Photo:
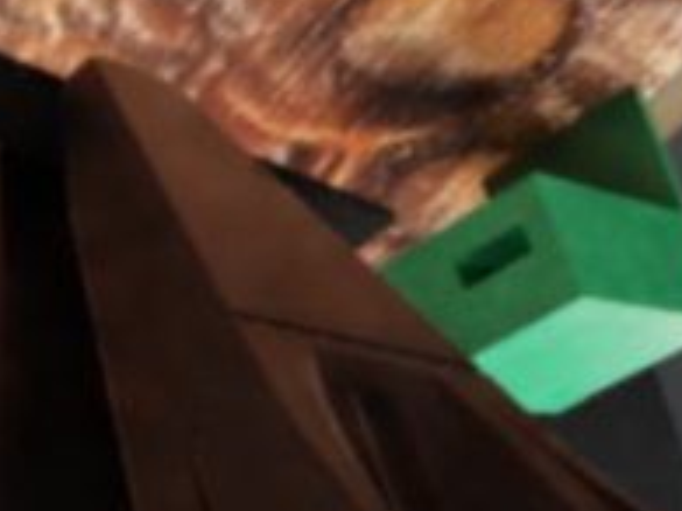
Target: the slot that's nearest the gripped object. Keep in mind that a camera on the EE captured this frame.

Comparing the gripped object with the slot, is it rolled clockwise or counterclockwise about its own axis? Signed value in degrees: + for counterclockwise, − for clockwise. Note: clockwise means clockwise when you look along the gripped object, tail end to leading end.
8
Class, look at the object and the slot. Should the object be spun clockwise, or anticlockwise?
clockwise
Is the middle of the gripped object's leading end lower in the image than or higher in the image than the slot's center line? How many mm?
0.4 mm lower
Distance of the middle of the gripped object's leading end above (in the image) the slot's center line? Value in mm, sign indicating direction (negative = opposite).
-0.4
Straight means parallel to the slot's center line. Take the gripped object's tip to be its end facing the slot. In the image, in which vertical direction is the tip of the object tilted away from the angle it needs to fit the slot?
Down
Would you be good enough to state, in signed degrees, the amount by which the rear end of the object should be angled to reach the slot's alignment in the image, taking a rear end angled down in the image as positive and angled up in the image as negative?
+7°
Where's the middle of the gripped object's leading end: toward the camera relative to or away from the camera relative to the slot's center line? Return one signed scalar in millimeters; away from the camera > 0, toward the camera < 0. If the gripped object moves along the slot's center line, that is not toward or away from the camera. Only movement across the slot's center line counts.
-1.5
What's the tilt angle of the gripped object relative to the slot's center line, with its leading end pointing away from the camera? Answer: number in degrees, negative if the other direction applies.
-3
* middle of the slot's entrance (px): [492, 257]
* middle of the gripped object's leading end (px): [367, 237]
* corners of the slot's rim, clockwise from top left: [453, 262], [521, 222], [532, 251], [463, 291]
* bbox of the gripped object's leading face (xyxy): [338, 209, 396, 265]
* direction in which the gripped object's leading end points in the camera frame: [0.65, 0.40, 0.64]
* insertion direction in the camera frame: [0.64, 0.29, 0.71]
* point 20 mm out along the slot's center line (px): [388, 237]
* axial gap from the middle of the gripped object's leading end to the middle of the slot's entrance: 25.4 mm
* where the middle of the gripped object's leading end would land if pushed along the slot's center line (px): [502, 262]
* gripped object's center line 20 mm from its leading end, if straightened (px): [233, 213]
